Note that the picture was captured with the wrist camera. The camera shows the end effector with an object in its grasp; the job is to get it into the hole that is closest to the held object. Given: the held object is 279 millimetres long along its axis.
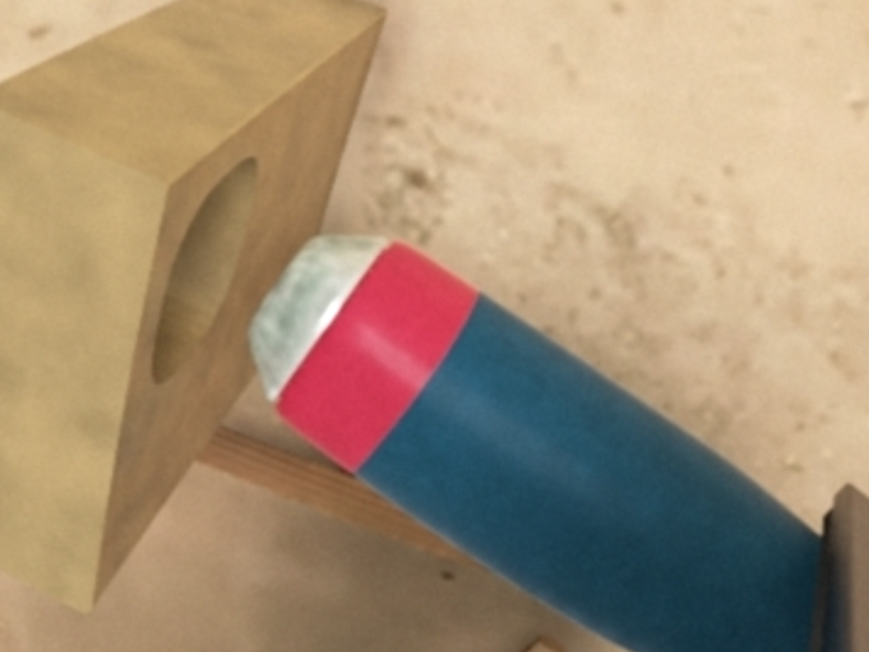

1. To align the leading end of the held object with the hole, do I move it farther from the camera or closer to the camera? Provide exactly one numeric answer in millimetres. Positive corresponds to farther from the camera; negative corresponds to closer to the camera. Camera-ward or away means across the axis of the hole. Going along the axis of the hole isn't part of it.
-0.4

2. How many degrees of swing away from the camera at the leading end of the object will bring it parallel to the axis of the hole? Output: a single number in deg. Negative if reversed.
6.4

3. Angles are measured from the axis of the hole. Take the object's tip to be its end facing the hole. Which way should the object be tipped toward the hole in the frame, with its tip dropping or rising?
dropping

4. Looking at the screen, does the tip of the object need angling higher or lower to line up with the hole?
Lower

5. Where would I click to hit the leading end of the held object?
[277, 281]

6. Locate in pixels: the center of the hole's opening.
[206, 270]

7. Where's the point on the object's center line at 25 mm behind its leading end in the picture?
[415, 380]

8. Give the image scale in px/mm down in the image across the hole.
6.7

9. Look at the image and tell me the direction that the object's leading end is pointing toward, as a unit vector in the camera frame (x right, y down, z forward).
[-0.81, -0.59, -0.03]

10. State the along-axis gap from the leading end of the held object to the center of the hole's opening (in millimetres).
10.7

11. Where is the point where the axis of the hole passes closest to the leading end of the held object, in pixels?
[270, 297]

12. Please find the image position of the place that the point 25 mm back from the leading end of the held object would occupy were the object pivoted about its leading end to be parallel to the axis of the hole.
[435, 345]

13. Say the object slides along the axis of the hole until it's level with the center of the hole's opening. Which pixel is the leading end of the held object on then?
[213, 254]
